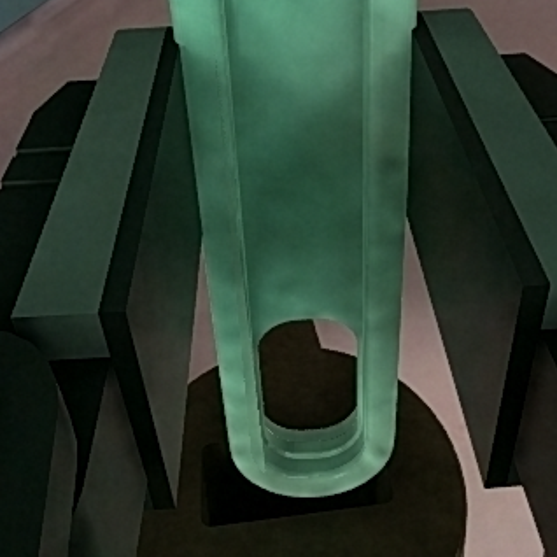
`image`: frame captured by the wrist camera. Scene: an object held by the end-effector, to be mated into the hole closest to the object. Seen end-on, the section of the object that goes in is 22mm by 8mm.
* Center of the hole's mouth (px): [293, 472]
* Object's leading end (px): [312, 473]
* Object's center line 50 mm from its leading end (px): [299, 160]
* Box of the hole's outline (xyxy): [200, 423, 396, 528]
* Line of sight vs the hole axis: 37 degrees
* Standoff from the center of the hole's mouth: 2.5 mm
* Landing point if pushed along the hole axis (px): [313, 486]
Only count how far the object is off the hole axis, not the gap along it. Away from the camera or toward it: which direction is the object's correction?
Away from the camera.
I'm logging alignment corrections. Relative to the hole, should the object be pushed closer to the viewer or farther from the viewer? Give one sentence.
It should be pushed farther from the viewer.
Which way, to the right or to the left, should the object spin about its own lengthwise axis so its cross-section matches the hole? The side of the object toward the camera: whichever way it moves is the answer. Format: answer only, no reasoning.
Right
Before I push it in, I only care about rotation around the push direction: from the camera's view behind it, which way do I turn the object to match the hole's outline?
Counterclockwise
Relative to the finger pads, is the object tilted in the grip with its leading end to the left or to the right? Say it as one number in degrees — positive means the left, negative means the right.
1
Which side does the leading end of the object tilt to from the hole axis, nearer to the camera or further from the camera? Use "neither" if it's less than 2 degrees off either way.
neither
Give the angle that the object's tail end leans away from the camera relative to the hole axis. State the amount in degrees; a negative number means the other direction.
-1
